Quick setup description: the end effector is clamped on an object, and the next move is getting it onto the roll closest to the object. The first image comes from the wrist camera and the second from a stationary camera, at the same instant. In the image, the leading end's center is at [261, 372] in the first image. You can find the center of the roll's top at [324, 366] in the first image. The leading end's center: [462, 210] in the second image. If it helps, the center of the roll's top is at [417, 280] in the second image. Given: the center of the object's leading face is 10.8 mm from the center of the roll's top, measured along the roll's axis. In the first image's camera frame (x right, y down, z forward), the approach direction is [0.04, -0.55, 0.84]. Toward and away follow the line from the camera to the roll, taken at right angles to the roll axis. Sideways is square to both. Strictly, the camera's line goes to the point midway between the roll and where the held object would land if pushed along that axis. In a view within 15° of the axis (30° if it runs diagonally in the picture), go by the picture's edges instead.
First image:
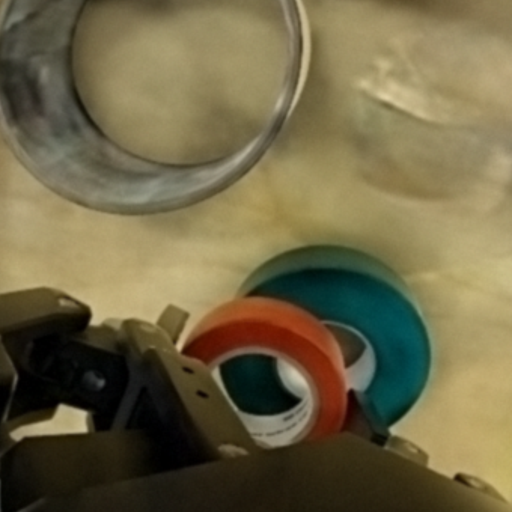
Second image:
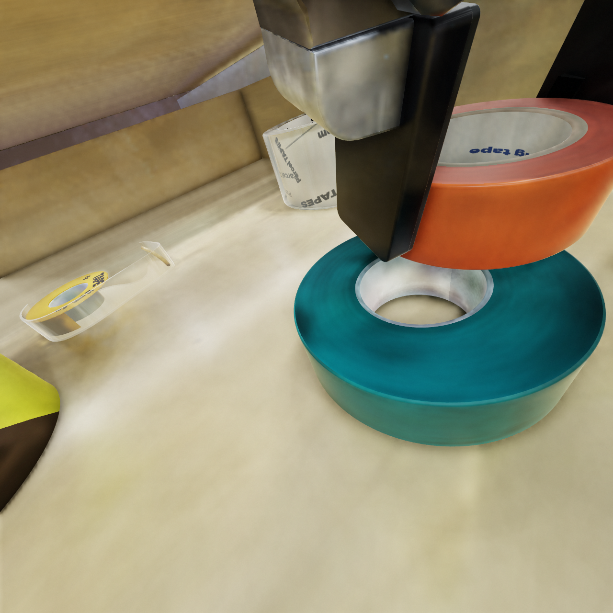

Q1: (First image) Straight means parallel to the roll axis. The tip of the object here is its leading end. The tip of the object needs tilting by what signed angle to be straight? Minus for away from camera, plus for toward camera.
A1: +6°

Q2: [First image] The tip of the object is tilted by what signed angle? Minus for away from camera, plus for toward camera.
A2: -6°

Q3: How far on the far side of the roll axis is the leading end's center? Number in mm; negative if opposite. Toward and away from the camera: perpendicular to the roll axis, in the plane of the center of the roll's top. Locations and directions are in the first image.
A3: -2

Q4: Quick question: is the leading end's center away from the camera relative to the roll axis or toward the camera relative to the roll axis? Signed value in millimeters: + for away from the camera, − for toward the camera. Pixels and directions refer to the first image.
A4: -2

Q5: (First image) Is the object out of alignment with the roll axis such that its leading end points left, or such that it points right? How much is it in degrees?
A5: left, 1°

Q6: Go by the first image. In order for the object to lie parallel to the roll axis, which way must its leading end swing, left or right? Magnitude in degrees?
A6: right, 1°
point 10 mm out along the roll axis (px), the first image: [324, 383]
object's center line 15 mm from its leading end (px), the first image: [258, 396]
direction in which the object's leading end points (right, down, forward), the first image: [0.01, -0.46, 0.89]
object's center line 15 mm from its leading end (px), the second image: [475, 151]
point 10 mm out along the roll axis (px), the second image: [417, 248]
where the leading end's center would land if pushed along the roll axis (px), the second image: [458, 244]
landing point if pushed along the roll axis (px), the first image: [265, 355]

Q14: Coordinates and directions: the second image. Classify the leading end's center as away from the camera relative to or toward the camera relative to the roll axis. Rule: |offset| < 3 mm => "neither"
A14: away

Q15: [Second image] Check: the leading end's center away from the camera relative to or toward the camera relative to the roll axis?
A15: away

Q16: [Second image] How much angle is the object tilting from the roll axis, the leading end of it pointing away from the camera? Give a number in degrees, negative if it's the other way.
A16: 3
